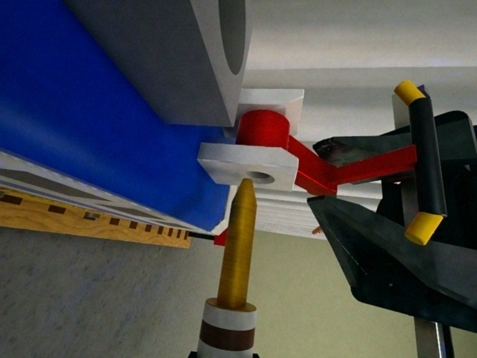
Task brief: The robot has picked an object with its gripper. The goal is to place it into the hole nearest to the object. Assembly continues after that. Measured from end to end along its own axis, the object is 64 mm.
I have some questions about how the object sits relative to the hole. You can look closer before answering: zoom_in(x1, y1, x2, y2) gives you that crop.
zoom_in(160, 130, 320, 290)
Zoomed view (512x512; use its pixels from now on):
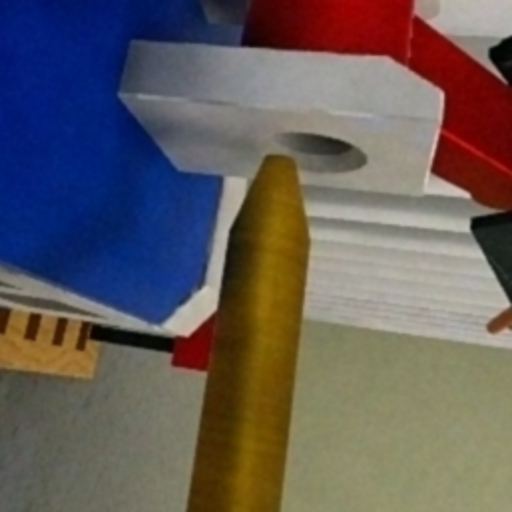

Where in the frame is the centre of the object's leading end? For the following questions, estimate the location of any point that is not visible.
(280, 159)

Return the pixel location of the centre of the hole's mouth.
(311, 152)

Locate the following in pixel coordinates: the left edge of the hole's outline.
(262, 144)

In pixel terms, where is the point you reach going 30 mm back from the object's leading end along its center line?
(236, 483)

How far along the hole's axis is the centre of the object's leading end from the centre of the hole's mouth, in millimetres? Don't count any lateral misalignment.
1.4 mm

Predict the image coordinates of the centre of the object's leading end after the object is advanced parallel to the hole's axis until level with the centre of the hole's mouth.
(282, 146)

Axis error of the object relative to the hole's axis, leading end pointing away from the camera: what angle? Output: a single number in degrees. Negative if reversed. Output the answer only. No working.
1.0

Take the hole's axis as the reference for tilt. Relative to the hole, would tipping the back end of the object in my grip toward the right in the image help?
No

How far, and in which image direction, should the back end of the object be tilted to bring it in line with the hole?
2.5° to the left

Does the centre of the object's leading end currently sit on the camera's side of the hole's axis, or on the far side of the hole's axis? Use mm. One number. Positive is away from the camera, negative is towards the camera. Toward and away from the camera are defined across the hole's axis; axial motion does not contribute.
-0.3

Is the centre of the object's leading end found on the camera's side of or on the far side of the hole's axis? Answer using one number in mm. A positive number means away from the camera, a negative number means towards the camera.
-0.3

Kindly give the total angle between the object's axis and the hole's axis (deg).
2.7°
